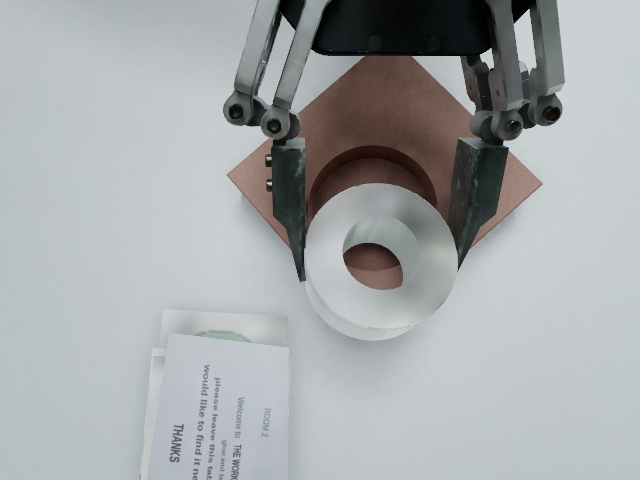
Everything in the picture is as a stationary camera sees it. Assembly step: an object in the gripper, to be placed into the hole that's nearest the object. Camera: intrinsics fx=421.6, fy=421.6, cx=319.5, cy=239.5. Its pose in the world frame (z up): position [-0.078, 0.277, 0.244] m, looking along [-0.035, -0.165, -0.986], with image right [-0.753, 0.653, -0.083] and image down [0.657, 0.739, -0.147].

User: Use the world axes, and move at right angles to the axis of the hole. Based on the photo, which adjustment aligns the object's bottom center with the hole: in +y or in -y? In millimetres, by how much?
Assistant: 25 mm -y

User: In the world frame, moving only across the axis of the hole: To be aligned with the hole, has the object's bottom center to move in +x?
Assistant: no

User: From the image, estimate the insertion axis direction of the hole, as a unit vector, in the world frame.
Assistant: [0.00, 0.00, -1.00]

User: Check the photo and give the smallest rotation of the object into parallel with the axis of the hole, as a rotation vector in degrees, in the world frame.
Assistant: [-5, 13, 0]

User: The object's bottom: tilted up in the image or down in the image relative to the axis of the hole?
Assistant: down

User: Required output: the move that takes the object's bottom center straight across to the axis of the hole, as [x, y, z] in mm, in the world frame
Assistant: [-24.1, -25.0, 0.0]

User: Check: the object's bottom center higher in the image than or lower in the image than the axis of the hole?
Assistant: lower

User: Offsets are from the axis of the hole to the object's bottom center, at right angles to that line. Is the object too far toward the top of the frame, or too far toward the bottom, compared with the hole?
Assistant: Too far toward the bottom
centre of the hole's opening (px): (371, 206)
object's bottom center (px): (370, 273)
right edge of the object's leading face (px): (435, 275)
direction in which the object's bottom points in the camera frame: [-0.03, 0.35, 0.94]

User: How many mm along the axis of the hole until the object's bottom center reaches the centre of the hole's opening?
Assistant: Can't tell exactly when looking along the axis: probably 1 to 24 mm. A side view would help.
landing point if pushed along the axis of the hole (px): (369, 274)
